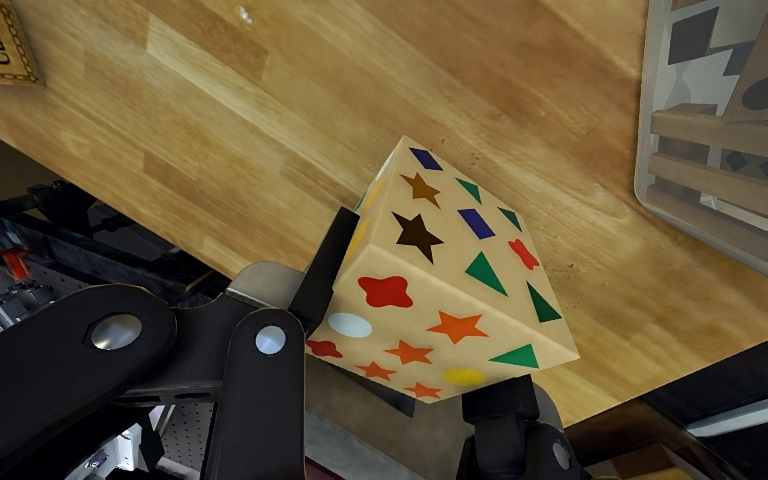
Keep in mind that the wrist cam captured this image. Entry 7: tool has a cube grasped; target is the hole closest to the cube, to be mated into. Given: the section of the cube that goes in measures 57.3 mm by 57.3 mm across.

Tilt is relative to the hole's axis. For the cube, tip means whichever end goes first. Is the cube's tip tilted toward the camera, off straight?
No.

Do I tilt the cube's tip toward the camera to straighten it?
Yes.

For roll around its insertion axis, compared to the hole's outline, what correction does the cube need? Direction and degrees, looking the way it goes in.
Clockwise 9°

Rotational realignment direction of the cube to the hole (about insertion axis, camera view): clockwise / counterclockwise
clockwise

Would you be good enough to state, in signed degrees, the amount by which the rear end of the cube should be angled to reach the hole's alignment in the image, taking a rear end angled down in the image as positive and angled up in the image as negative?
-3°

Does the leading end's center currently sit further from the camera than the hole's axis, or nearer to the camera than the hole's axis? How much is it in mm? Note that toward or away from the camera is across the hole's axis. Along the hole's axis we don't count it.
Nearer, 12 mm

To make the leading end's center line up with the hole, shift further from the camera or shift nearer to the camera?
Further

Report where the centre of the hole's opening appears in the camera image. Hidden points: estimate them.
(370, 323)

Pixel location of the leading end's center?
(377, 308)

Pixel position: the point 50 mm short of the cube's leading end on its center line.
(458, 239)

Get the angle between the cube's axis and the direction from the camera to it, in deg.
39 degrees

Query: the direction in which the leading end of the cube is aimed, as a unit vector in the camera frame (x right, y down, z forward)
[-0.50, 0.59, 0.63]

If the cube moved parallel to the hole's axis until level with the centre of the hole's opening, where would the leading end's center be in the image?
(354, 331)
